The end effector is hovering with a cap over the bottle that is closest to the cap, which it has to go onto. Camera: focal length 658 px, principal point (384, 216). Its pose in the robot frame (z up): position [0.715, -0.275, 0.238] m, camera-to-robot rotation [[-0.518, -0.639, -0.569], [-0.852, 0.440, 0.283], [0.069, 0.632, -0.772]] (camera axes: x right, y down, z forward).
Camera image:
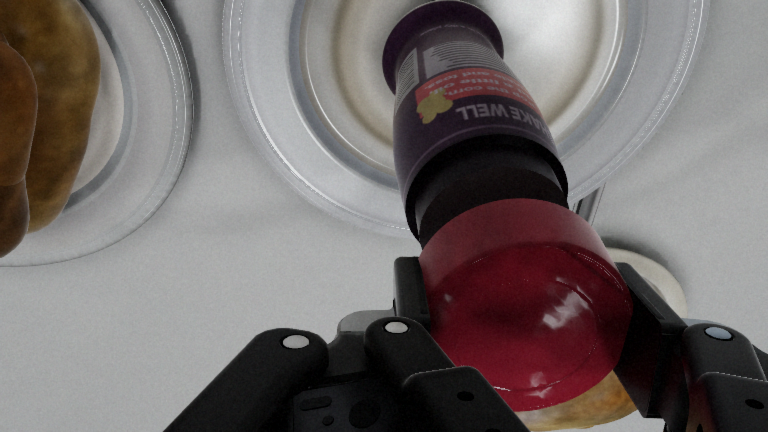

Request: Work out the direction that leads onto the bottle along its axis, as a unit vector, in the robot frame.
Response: [0.00, 0.00, -1.00]
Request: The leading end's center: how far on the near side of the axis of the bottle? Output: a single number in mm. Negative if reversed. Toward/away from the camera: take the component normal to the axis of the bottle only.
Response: -0.2
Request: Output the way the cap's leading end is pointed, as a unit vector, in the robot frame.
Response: [-0.17, 0.04, -0.99]
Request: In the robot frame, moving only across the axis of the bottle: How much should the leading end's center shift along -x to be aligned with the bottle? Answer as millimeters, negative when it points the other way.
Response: -0.1
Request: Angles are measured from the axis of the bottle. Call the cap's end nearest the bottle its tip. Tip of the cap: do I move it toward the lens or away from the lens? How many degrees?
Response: Toward the lens, 10°
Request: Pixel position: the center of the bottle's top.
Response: (494, 229)
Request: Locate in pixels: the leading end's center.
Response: (509, 283)
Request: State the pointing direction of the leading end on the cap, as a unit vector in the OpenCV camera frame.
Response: [-0.01, -0.50, 0.87]
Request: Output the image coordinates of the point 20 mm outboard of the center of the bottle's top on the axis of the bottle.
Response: (510, 280)
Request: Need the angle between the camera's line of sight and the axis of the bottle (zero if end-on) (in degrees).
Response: 42°
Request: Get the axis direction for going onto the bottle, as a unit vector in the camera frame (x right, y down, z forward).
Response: [-0.07, -0.63, 0.77]
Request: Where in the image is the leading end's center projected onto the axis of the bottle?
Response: (510, 282)
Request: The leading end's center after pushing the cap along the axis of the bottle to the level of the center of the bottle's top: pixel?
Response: (493, 229)
